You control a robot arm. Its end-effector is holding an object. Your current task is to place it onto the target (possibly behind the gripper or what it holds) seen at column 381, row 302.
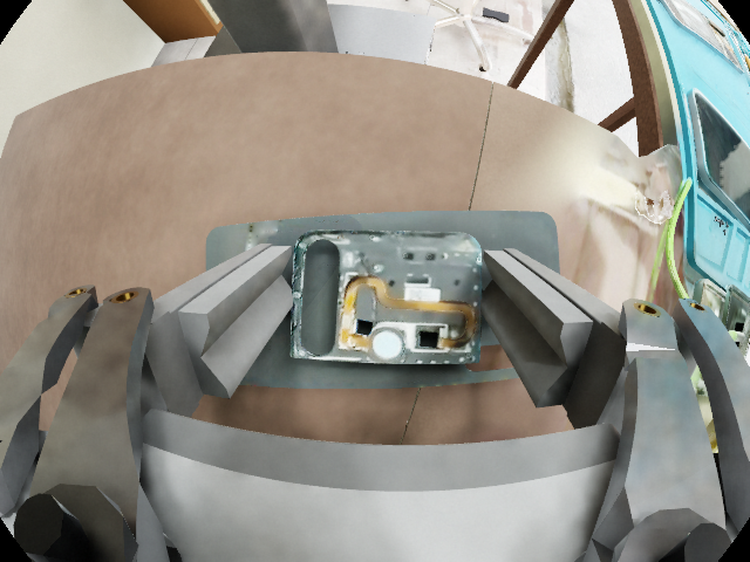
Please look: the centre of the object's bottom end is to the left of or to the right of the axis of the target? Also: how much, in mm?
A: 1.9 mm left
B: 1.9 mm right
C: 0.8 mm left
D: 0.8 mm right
B
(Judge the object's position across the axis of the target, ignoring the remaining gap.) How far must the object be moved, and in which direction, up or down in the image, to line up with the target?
2.7 mm down
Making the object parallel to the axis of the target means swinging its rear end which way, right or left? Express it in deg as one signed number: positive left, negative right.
0
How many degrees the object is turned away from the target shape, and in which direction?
4° clockwise
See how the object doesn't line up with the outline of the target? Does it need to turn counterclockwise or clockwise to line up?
counterclockwise
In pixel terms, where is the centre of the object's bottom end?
[386, 296]
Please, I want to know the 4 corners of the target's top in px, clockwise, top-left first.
[205, 227], [555, 211], [558, 372], [214, 383]
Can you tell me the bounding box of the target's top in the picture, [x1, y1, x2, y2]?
[205, 211, 558, 383]
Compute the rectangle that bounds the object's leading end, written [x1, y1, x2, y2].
[291, 231, 480, 362]
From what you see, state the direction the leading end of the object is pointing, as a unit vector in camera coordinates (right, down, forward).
[0.05, 0.07, 1.00]
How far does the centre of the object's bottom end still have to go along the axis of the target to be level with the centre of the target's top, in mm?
Unclear from nearly end-on: about 1 to 14 mm. A look from the side would settle it.
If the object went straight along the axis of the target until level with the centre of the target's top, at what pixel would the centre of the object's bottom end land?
[386, 295]
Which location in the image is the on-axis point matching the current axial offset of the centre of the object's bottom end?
[380, 304]
